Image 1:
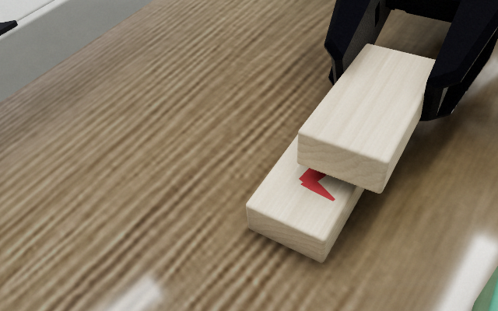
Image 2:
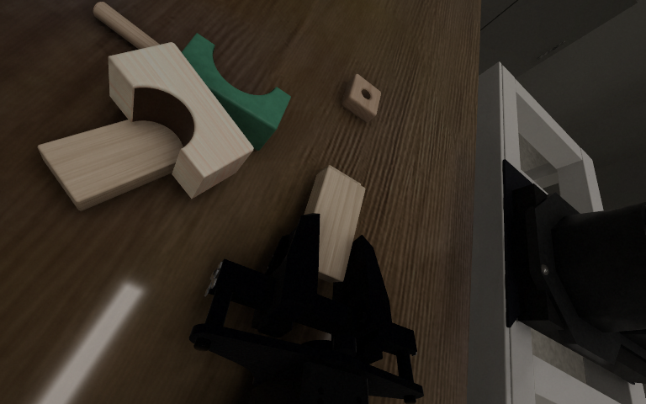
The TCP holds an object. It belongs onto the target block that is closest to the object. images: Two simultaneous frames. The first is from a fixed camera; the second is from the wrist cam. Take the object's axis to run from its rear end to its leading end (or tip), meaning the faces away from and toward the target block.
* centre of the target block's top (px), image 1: (324, 158)
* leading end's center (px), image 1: (369, 125)
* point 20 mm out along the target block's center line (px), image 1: (326, 114)
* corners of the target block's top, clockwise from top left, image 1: (323, 97), (394, 119), (325, 241), (243, 204)
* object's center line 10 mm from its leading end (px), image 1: (374, 102)
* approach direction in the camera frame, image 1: [0.08, 0.68, 0.73]
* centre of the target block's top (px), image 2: (337, 210)
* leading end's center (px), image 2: (322, 226)
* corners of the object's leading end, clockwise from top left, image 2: (316, 173), (352, 194), (329, 283), (286, 265)
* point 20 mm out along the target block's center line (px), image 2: (356, 199)
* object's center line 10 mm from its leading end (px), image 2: (332, 222)
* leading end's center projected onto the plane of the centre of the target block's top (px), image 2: (318, 228)
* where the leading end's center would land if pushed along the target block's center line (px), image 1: (368, 135)

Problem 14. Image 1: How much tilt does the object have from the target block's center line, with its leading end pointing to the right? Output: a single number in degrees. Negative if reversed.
-1

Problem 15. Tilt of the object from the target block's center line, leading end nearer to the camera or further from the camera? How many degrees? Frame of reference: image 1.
nearer, 4 degrees

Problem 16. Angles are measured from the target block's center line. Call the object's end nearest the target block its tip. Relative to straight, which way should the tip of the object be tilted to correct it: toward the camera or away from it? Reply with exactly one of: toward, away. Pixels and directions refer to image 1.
away

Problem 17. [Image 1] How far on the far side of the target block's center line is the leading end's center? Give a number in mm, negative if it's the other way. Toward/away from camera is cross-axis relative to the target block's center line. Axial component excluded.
13

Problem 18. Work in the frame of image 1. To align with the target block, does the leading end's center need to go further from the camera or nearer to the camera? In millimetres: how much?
nearer, 13 mm

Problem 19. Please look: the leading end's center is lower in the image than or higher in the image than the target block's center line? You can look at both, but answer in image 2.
lower

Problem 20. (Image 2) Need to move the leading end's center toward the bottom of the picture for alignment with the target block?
no

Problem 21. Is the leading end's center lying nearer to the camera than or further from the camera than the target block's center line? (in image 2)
nearer

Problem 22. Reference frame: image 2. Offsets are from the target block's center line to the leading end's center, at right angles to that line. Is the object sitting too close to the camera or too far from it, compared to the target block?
Too close
